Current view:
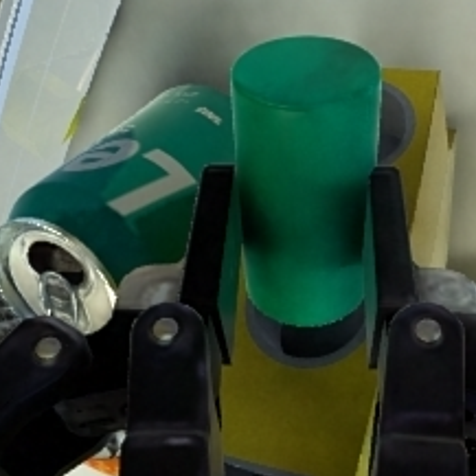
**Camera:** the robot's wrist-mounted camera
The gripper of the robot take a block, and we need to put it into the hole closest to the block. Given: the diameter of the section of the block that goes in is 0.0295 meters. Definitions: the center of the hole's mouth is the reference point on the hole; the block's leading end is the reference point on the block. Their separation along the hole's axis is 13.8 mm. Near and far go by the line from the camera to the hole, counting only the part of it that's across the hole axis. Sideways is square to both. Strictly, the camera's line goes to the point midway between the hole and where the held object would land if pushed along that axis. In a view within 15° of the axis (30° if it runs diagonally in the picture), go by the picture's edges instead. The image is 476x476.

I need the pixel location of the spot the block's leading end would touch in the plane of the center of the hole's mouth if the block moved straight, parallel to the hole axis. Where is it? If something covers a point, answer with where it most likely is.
[318, 301]

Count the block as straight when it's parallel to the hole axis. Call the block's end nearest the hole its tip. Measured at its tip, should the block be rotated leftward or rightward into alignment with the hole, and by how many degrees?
Rightward, 21°

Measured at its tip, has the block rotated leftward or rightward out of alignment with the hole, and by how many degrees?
Leftward, 21°

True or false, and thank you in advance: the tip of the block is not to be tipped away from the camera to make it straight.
False

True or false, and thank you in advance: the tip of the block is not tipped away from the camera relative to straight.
True

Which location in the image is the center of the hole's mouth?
[310, 303]

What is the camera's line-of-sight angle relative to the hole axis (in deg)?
23°

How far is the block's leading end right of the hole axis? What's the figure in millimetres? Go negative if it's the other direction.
+2.1

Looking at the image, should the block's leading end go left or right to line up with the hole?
left

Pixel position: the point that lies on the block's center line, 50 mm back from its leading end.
[305, 108]

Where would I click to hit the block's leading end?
[307, 282]

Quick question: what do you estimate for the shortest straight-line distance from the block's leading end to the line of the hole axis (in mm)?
2.3 mm
